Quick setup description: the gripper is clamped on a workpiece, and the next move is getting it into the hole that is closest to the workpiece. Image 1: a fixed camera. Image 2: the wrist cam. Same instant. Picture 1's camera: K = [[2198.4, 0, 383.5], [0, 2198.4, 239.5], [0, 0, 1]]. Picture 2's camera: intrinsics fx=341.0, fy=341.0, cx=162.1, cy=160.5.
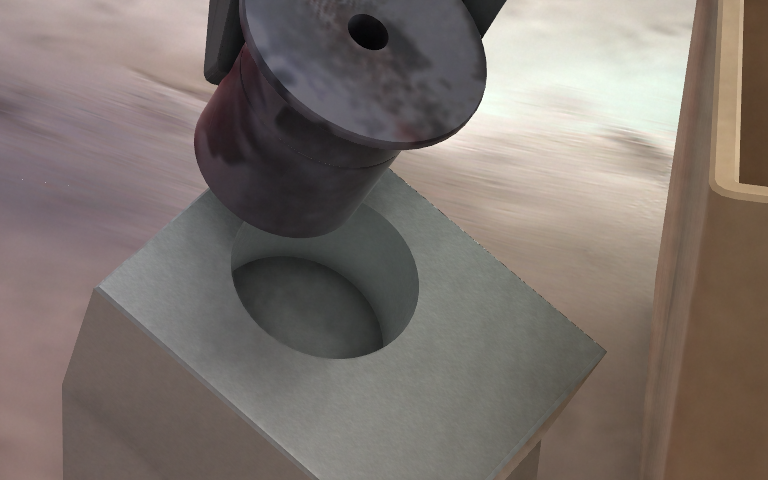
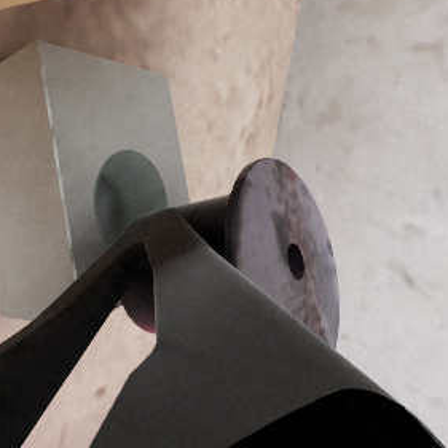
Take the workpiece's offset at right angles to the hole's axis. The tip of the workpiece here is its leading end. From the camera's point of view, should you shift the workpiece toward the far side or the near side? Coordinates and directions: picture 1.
The near side
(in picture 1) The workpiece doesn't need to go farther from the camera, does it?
No, it doesn't.
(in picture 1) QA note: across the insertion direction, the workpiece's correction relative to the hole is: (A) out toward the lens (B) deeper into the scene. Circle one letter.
A
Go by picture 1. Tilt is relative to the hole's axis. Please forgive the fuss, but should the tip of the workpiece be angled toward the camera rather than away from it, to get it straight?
No
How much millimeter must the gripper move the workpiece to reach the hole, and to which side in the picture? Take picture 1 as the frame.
17.4 mm to the right
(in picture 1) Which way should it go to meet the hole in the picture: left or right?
Right
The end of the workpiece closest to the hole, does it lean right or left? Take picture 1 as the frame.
It leans left.
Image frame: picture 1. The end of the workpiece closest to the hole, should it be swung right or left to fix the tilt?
It should be swung right.
